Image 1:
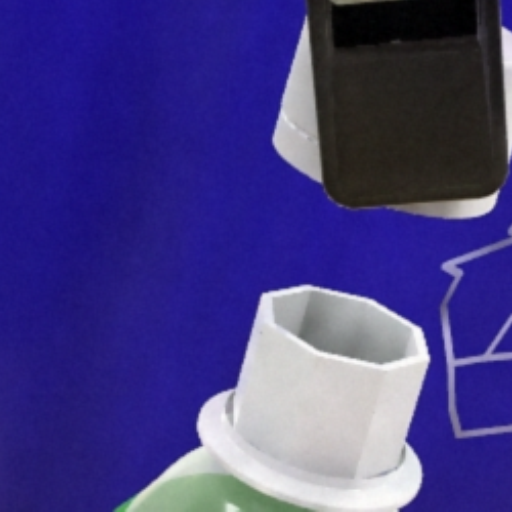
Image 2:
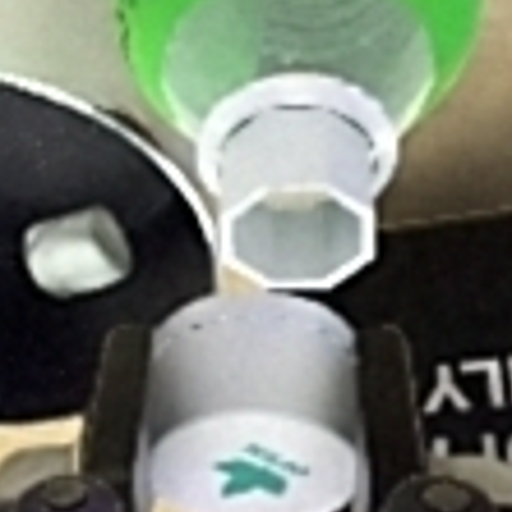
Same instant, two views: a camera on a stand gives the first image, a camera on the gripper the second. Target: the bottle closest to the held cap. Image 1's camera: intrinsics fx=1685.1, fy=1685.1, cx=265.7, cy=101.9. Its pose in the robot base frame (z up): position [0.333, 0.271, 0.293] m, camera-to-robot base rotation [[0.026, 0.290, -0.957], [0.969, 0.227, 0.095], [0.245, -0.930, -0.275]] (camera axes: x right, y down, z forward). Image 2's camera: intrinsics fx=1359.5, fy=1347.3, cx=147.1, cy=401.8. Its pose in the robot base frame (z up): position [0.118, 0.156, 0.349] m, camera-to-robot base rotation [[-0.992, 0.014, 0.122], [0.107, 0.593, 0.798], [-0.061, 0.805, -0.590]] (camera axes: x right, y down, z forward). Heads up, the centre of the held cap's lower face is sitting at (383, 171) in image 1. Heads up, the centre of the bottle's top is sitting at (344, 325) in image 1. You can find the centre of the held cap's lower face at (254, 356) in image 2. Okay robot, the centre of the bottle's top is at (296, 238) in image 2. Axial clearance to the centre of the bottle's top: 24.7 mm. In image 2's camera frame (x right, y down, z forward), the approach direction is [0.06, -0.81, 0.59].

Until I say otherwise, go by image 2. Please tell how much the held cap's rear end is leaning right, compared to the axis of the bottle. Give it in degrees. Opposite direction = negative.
0
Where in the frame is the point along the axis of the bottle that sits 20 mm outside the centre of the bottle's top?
(296, 338)
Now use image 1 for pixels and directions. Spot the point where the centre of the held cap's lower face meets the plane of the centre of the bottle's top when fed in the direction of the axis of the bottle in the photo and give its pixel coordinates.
(334, 341)
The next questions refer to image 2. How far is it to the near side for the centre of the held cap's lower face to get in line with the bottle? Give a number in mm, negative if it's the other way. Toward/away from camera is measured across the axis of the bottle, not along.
-1.7
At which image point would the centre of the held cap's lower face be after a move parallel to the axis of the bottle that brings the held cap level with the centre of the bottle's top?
(256, 231)
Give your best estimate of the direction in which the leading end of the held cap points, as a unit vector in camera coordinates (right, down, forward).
[0.05, -0.81, 0.58]
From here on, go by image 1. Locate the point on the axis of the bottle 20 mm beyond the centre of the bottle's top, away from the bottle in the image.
(383, 192)
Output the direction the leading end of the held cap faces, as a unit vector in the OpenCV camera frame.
[-0.25, 0.93, 0.27]
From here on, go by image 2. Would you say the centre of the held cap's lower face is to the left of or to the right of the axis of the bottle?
left
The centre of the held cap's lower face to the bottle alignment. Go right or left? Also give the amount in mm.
6.0 mm right
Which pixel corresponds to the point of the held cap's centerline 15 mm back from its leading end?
(253, 443)
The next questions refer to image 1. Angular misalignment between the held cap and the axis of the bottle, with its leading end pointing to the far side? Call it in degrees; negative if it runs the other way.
0
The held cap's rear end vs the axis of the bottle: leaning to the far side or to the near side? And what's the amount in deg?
0°
